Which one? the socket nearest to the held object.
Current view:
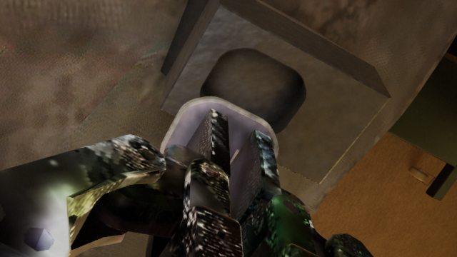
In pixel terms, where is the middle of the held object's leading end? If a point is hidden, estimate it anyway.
(219, 148)
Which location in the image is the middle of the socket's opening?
(253, 94)
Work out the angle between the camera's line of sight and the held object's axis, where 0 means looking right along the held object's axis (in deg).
22 degrees
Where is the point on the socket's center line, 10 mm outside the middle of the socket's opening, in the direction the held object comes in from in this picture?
(254, 105)
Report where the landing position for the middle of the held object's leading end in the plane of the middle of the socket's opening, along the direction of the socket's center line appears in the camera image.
(220, 98)
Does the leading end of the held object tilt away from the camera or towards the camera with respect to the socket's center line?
Away
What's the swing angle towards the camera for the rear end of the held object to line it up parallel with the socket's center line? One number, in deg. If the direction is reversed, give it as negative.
-12
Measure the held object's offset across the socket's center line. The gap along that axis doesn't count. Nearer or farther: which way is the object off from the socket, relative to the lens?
Farther
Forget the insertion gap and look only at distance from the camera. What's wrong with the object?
Too far from the camera.
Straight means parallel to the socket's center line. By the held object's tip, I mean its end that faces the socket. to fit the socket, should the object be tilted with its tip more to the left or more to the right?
right
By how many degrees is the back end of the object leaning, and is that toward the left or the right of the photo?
7°, toward the right.
